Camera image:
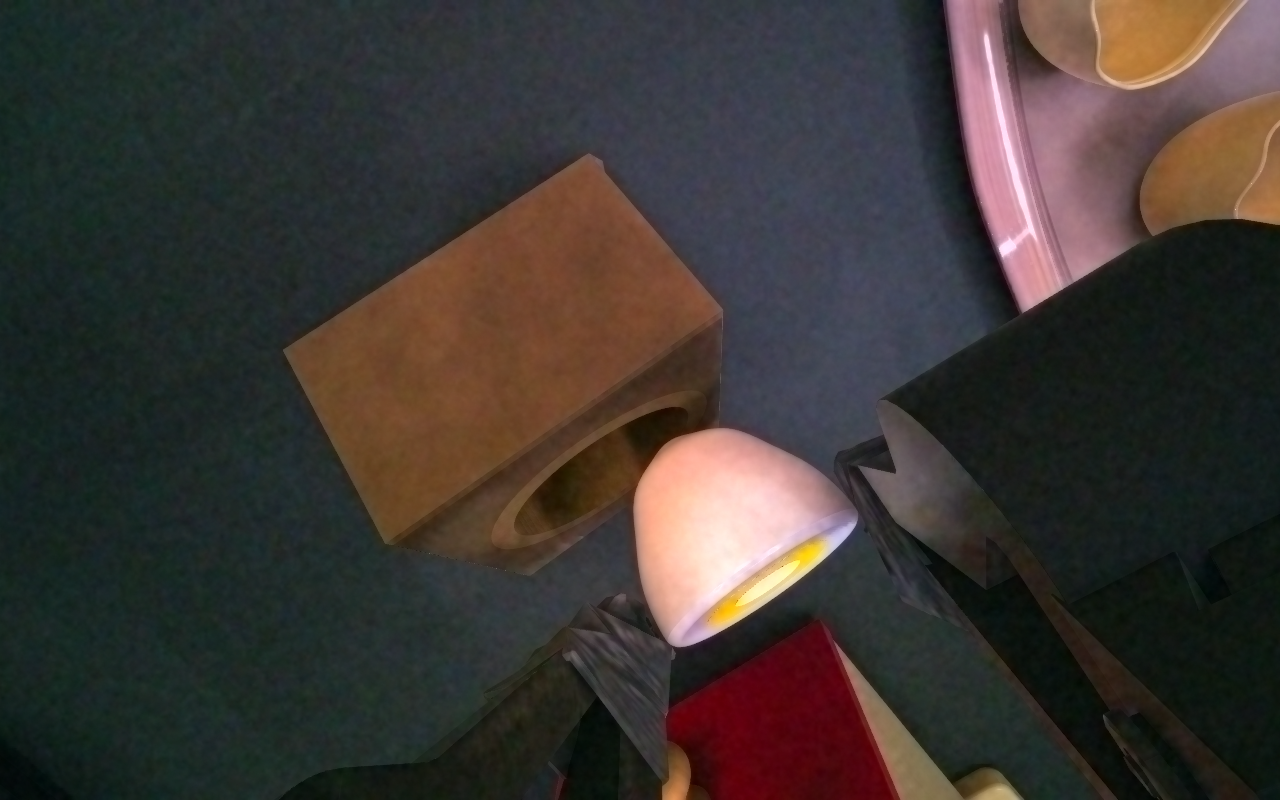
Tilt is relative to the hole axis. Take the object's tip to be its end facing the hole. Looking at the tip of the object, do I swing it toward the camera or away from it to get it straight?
Toward
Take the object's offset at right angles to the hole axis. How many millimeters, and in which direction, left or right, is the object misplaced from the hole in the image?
14 mm, right
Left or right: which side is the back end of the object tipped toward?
Left
